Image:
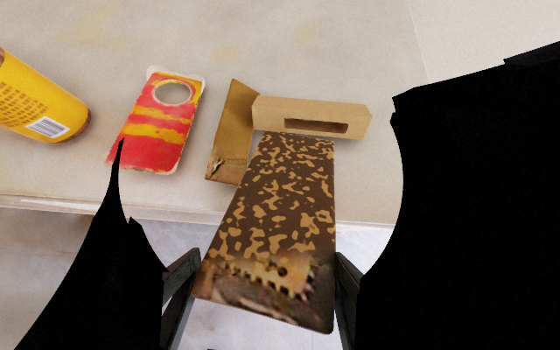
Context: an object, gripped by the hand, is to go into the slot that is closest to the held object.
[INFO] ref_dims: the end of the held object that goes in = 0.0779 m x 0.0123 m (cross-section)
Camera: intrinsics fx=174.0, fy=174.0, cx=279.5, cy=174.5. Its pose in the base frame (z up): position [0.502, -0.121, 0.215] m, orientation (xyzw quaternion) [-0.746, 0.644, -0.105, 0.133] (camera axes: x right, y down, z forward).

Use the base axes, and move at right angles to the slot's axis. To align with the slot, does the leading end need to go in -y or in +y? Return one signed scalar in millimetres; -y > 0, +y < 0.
18.5

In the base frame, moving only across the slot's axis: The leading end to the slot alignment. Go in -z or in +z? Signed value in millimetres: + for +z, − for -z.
2.1

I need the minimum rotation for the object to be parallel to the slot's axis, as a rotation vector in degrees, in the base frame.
[2, 4, 5]

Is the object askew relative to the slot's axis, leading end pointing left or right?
Right

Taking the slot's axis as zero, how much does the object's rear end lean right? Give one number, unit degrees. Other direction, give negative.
-6

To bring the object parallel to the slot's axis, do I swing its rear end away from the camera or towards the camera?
Towards

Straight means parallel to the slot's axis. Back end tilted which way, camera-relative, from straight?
Away from the camera.

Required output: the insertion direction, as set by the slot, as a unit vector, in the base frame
[0.89, 0.03, -0.46]

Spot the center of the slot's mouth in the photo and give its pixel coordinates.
(314, 125)

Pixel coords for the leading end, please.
(298, 138)

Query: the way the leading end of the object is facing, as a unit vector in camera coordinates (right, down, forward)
[0.21, -0.72, 0.66]

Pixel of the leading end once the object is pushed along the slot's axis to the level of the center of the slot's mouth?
(299, 126)
